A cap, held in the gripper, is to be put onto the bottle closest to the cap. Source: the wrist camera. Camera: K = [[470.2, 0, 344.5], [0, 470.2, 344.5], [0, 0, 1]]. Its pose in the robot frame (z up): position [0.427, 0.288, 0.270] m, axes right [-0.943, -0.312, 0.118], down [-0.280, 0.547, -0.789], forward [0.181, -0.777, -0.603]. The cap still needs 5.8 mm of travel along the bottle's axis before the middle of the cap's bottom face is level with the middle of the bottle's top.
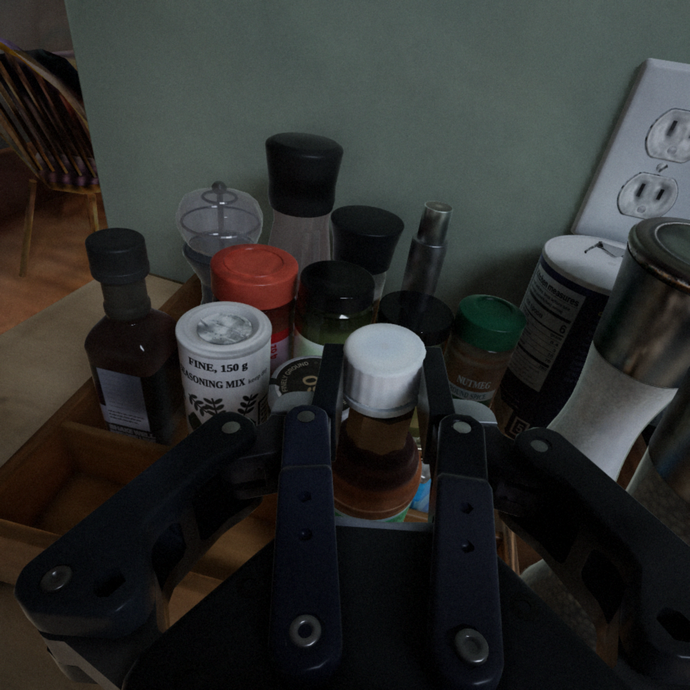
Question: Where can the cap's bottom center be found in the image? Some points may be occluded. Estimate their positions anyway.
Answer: x=381, y=386
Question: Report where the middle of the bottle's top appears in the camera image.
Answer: x=384, y=399
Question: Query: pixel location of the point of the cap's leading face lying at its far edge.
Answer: x=387, y=359
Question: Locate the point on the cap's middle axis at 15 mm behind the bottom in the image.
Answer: x=383, y=356
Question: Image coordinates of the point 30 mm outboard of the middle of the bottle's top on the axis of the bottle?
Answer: x=399, y=334
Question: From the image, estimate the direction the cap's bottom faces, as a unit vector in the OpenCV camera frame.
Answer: [-0.01, 0.76, 0.65]
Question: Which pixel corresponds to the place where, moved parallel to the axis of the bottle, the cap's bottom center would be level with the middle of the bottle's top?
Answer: x=378, y=398
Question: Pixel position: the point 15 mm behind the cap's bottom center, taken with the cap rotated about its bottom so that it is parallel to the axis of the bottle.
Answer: x=388, y=354
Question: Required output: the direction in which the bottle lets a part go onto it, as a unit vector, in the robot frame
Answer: [0.00, 0.00, -1.00]
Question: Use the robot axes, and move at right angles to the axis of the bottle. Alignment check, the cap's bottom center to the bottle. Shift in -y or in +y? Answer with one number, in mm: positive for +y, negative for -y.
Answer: 0
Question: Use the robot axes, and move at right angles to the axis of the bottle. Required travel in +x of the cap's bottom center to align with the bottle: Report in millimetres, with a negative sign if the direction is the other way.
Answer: -2
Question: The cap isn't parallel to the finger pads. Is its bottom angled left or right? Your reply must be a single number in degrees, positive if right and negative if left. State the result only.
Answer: -0.4
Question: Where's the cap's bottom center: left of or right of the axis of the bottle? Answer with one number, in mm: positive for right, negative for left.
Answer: -2
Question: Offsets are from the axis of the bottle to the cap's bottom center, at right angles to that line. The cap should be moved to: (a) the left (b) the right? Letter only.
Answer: b
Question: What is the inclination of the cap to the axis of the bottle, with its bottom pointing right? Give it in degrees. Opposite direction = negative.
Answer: +5.4
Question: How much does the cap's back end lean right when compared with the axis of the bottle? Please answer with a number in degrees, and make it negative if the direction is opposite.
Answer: -5.4
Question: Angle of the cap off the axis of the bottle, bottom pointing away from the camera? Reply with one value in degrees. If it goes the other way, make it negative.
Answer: +4.3
